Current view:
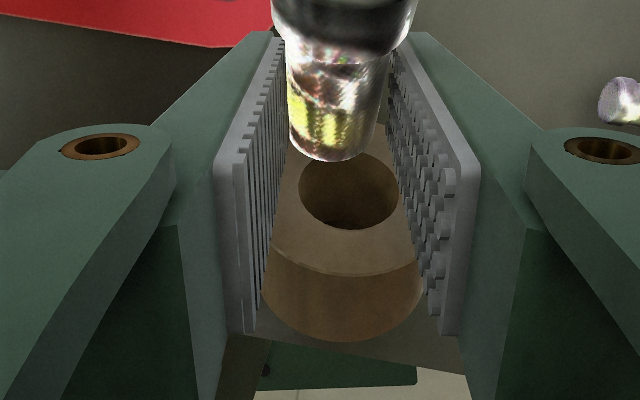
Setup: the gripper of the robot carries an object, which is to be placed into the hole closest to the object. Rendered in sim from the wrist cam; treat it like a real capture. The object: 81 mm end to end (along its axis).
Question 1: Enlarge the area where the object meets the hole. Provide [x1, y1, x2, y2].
[110, 0, 450, 340]
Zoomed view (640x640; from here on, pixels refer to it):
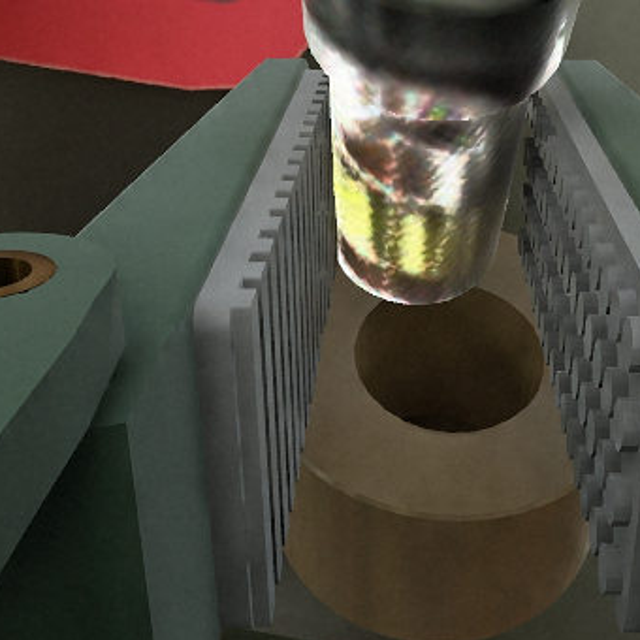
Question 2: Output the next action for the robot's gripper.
Swing the object's back end 7° to the far side, pivoting on its leading end. Move the object 5.7 mm right and 0.6 mm to the far side. Then guide it straight in.
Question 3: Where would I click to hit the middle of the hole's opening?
(448, 353)
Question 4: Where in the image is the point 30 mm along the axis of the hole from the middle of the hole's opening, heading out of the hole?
(466, 188)
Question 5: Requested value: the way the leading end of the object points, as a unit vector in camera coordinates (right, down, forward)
[-0.04, 0.51, 0.86]
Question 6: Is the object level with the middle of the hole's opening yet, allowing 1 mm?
no
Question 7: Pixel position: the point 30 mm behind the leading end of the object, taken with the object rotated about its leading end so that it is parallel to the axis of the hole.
(427, 18)
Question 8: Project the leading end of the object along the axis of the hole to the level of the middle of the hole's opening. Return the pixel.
(407, 353)
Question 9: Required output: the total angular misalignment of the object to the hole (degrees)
7°
